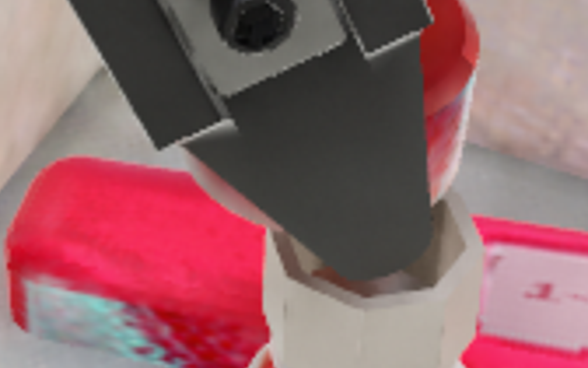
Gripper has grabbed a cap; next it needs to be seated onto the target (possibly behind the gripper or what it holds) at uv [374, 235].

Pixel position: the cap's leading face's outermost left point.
(177, 126)
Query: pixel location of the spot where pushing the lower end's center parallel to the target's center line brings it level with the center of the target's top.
(314, 206)
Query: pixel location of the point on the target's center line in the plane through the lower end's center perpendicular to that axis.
(379, 168)
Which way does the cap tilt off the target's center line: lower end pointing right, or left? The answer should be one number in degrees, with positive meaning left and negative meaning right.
2
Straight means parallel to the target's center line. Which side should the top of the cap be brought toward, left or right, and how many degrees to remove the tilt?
Left, 2°
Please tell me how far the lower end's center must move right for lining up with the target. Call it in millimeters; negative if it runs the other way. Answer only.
5.1
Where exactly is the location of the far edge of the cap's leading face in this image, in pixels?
(326, 45)
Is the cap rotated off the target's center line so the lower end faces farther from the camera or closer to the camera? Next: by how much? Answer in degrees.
4° farther
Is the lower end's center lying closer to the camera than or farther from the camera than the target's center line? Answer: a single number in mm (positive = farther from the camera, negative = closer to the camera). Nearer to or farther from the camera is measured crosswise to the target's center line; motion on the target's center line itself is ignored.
2.9
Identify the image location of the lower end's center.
(318, 140)
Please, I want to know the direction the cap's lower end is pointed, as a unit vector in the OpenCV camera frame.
[0.00, 0.74, 0.68]
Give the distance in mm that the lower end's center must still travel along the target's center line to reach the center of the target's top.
7.2 mm
